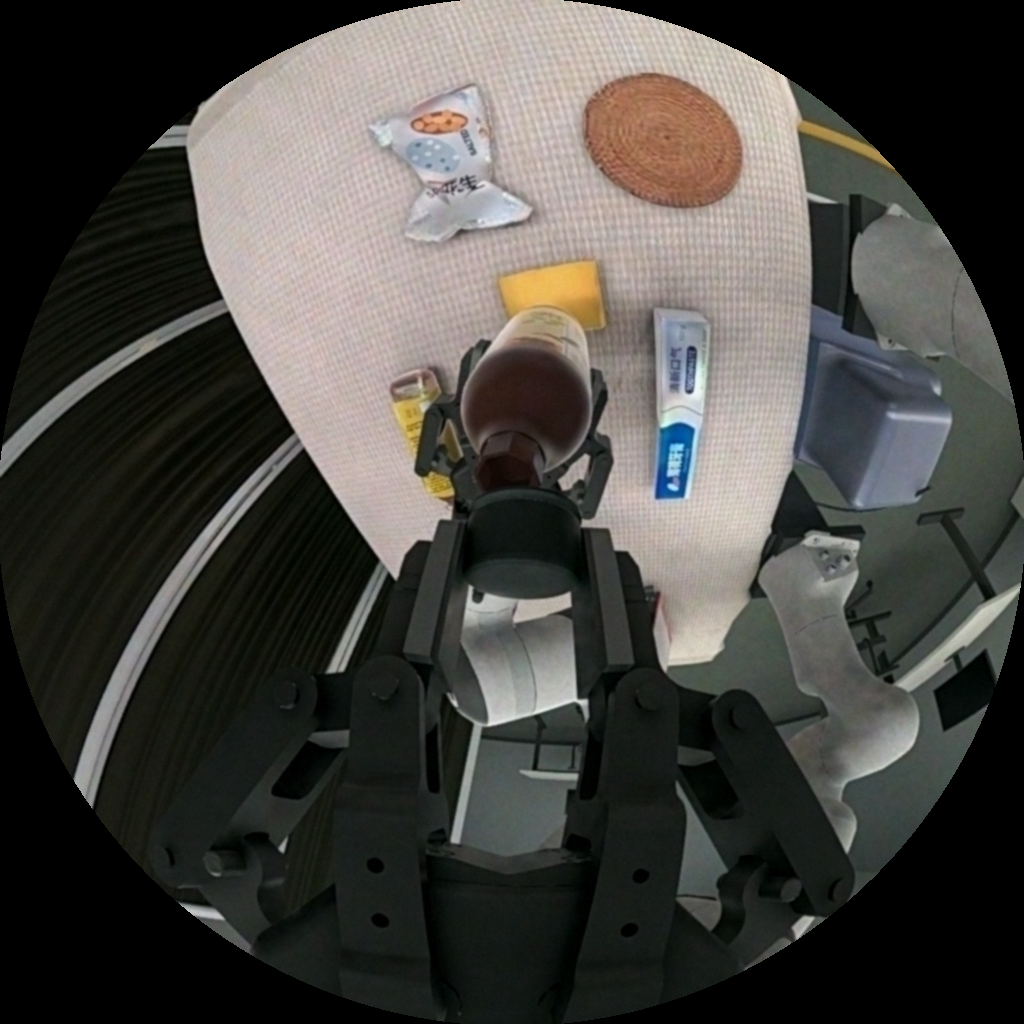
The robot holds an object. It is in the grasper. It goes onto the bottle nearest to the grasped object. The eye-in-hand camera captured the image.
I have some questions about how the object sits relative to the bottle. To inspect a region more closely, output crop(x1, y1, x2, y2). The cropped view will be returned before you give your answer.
crop(410, 330, 730, 650)
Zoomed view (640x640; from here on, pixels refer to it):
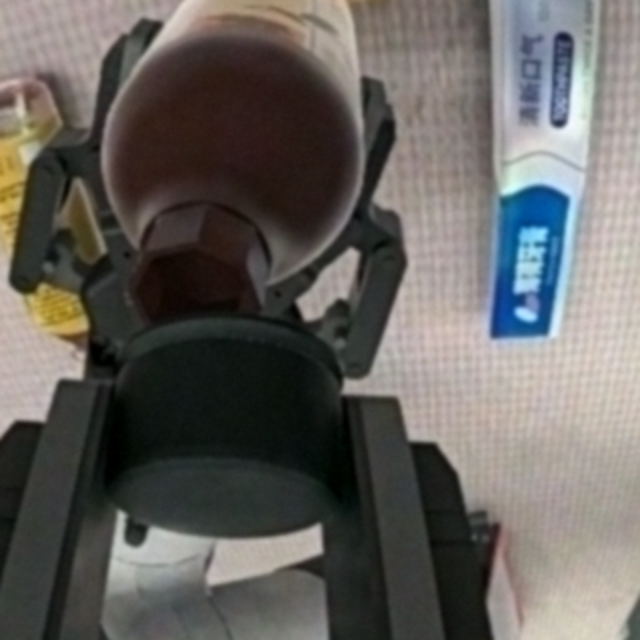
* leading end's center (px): (229, 377)
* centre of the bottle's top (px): (193, 298)
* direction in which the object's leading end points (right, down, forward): [0.07, -0.86, 0.51]
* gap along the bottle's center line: 2.98 cm
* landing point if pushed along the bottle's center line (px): (250, 249)
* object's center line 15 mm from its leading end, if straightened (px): (214, 467)

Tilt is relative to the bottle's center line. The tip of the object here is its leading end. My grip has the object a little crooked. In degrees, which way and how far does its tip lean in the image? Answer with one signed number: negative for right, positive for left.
6°

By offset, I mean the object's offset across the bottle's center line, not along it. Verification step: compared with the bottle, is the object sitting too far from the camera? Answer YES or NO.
NO

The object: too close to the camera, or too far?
Too close

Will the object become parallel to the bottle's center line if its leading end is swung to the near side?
no

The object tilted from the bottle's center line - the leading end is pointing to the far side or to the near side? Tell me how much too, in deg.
near side, 15°
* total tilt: 17°
